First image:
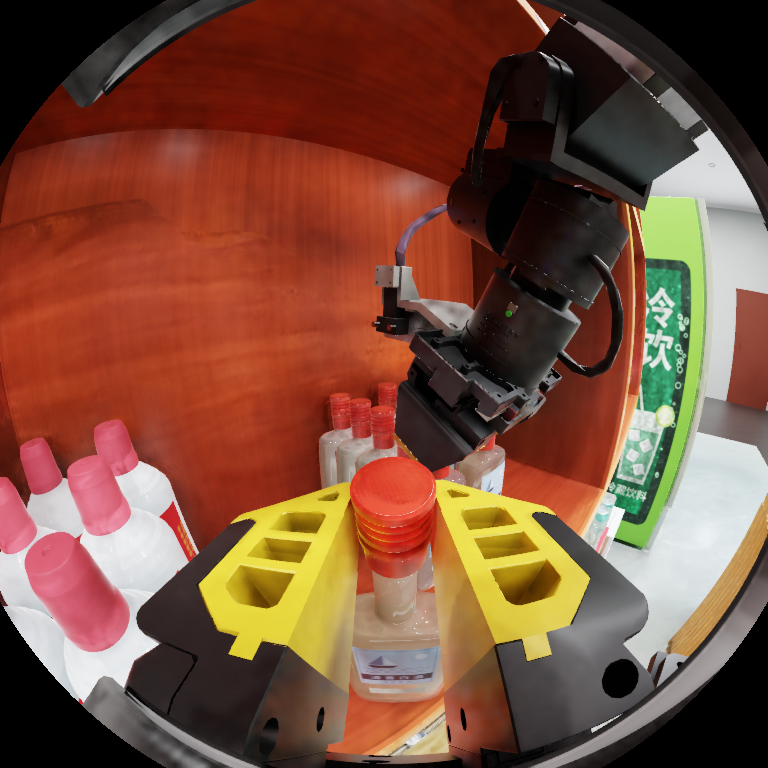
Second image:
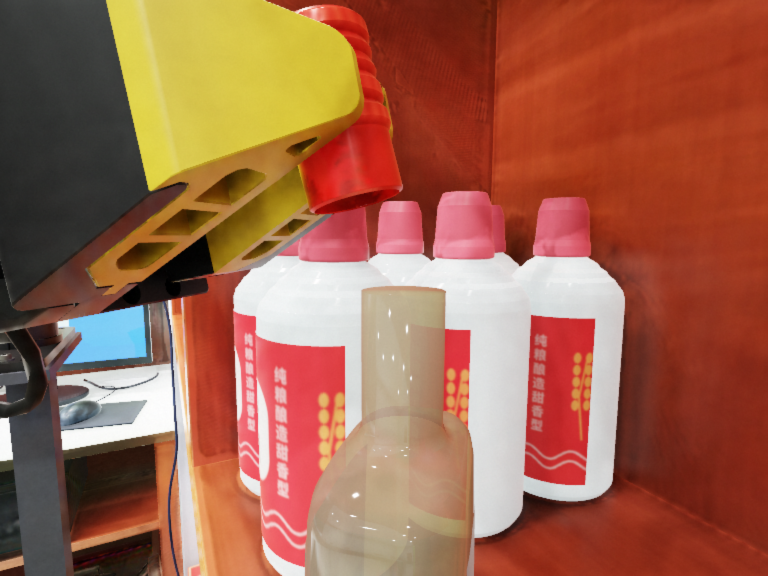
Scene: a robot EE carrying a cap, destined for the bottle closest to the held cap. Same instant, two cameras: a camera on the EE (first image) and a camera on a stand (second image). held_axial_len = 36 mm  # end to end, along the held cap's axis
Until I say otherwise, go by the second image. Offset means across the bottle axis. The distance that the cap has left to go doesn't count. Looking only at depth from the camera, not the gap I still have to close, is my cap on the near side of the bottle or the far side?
It's on the far side.

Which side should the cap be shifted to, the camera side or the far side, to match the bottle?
The camera side, 2.0 mm.

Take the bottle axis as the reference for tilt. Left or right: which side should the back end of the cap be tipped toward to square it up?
Right

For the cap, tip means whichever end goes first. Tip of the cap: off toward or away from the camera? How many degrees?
Toward, 4°

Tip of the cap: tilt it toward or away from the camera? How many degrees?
Away, 4°

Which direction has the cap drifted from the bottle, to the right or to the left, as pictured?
It has drifted to the left.

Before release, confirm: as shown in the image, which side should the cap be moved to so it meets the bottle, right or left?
Right
